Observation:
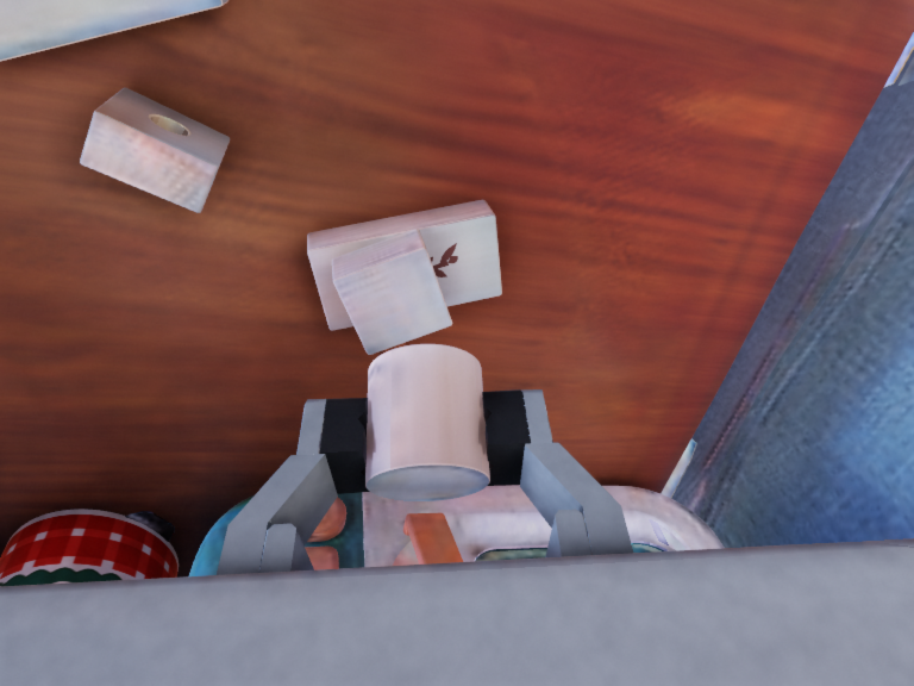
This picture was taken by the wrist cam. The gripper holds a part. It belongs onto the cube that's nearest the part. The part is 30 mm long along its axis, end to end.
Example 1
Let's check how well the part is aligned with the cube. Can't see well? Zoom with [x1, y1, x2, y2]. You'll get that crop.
[140, 110, 560, 530]
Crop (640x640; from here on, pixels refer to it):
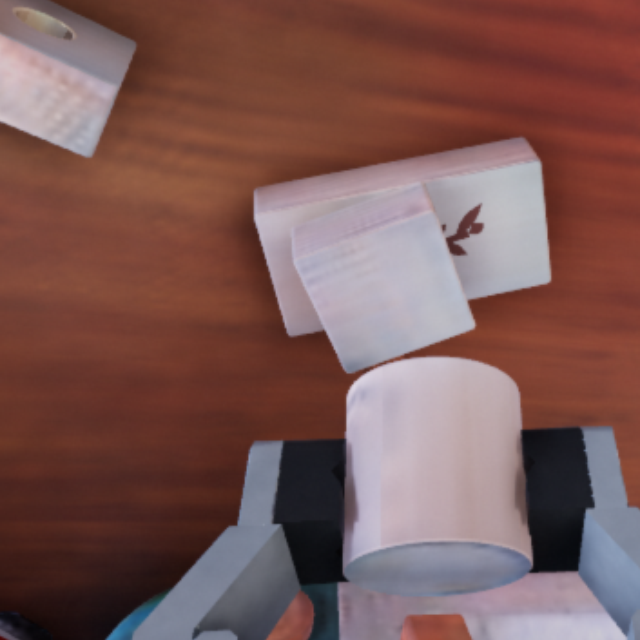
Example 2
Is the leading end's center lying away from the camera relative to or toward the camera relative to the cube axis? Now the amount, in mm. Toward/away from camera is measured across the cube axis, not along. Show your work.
Leading end at (433,398), cube at (388,296)
Gap along the axis ≈ 38.2 mm
Pushed straight on, it lands at (404,288)
Its miss has a component of 4.5 px toward the camera
Scale that way ≈ 4.27 px/mm
Offset = 4.5 / 4.27 = 1.1 mm
Answer: 1.1 mm toward
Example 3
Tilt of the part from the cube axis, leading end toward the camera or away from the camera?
toward
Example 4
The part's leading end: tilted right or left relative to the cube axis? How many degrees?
12 deg right
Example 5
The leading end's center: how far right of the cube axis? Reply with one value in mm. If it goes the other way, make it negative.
3.4
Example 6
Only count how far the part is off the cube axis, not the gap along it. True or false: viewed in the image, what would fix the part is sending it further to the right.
False
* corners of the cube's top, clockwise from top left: (290,260), (435,208), (478,329), (346,377)
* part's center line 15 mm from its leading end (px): (435,481)
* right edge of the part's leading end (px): (519,391)
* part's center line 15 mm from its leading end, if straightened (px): (448,454)
